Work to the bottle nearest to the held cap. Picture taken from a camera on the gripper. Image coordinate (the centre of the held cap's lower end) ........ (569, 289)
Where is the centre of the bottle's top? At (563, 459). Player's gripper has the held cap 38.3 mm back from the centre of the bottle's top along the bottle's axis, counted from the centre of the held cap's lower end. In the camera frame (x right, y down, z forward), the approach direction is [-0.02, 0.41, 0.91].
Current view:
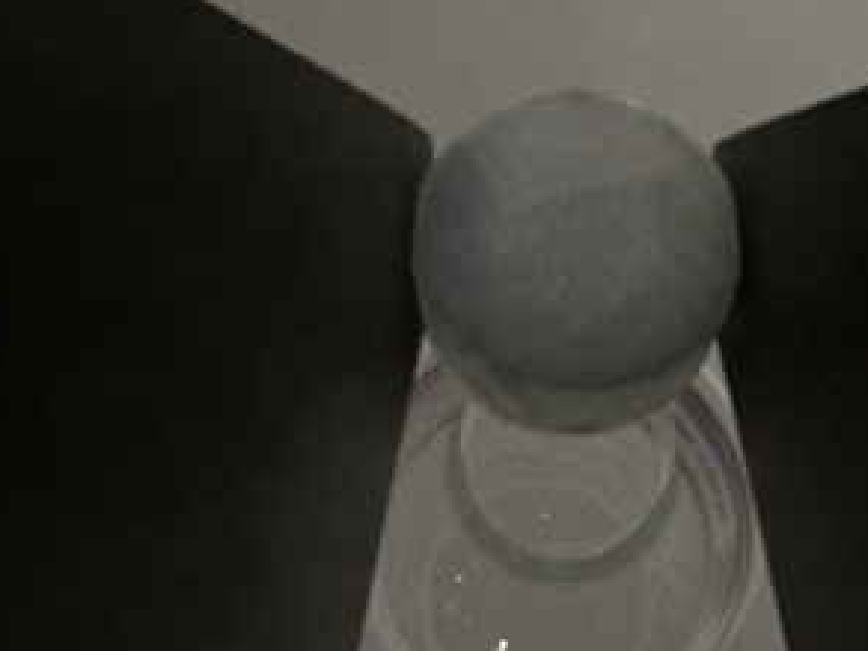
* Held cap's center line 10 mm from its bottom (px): (574, 249)
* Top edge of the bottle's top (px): (561, 345)
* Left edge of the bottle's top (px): (443, 458)
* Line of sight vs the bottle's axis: 12°
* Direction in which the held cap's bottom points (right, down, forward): [-0.01, 0.40, 0.92]
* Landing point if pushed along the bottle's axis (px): (555, 397)
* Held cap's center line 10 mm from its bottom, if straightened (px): (575, 248)
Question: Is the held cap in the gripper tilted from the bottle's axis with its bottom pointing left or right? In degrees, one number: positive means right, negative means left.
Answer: 1
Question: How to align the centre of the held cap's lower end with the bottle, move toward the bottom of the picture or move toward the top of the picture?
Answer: Down
